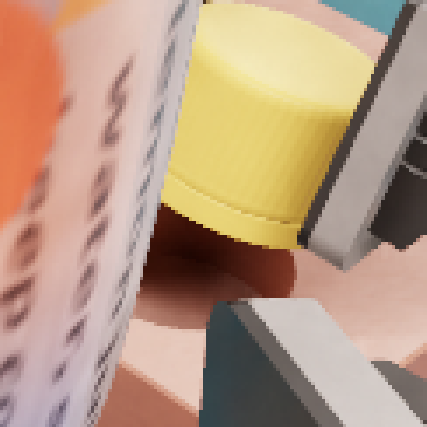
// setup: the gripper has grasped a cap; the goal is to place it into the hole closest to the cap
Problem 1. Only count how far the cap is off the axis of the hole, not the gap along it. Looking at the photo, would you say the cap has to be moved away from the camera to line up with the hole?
Yes

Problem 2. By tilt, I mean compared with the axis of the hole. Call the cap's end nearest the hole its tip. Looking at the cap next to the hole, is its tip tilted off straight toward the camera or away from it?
Its tip is tilted off toward the camera.

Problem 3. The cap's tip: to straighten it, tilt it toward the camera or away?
Away, by 10°.

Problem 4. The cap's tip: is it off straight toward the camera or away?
Toward, by 10°.

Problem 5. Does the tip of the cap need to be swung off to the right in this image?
Yes.

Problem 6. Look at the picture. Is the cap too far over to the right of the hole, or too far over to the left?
right
